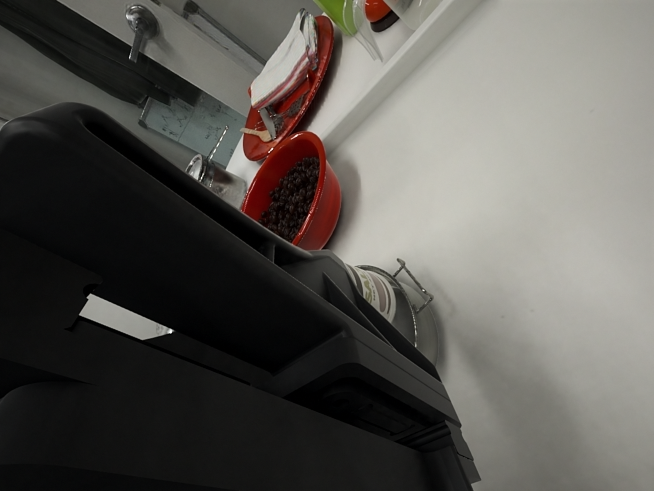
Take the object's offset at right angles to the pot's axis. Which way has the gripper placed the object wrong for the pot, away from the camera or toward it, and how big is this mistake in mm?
Toward the camera, 12.3 mm.
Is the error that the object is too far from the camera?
No
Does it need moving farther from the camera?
Yes.
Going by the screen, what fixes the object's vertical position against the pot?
Bring it lower
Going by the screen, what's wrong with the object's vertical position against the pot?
It's high
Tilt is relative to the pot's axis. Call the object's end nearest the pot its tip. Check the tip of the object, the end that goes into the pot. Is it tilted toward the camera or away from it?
Away from it
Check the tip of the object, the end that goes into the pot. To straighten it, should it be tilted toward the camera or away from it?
Toward the camera
